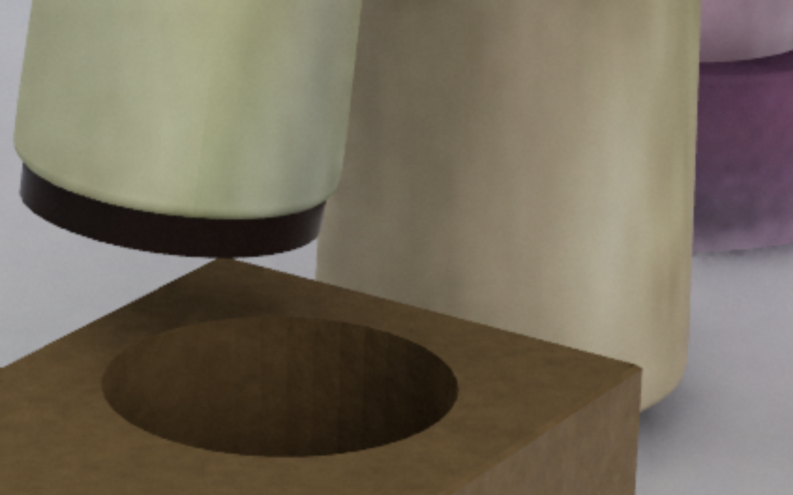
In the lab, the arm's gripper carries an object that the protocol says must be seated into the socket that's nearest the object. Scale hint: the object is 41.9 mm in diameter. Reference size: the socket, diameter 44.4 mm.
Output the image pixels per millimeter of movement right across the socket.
8.0

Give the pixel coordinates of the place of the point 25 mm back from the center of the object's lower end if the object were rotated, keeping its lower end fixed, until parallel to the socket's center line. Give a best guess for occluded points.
(172, 21)

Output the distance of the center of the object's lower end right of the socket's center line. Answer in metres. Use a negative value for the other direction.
-0.014

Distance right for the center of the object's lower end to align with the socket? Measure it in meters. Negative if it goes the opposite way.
0.014

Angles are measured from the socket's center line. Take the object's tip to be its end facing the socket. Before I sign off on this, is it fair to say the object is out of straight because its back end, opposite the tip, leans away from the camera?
Yes

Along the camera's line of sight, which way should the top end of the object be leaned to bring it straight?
Toward the camera

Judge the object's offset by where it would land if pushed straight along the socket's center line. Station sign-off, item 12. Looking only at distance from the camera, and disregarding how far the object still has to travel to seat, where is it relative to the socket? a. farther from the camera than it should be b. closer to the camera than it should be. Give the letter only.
a

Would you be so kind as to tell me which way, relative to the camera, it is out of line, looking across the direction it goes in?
Away from the camera

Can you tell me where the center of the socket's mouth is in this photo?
(280, 383)

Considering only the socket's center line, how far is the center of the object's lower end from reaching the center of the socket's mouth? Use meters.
0.015 m

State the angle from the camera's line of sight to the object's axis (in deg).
72°

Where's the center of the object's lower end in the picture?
(171, 207)

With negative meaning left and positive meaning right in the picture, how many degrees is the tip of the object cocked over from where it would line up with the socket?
-6°

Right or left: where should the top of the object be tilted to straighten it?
left

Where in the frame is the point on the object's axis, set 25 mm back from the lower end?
(194, 20)

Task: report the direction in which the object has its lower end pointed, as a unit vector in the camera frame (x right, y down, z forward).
[-0.16, 0.93, 0.33]

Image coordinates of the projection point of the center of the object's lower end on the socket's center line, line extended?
(282, 273)

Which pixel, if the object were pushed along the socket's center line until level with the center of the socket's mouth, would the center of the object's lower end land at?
(171, 314)

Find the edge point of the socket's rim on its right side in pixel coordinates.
(458, 385)

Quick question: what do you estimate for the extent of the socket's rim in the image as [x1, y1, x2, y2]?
[101, 316, 457, 457]

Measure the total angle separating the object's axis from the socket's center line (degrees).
7°
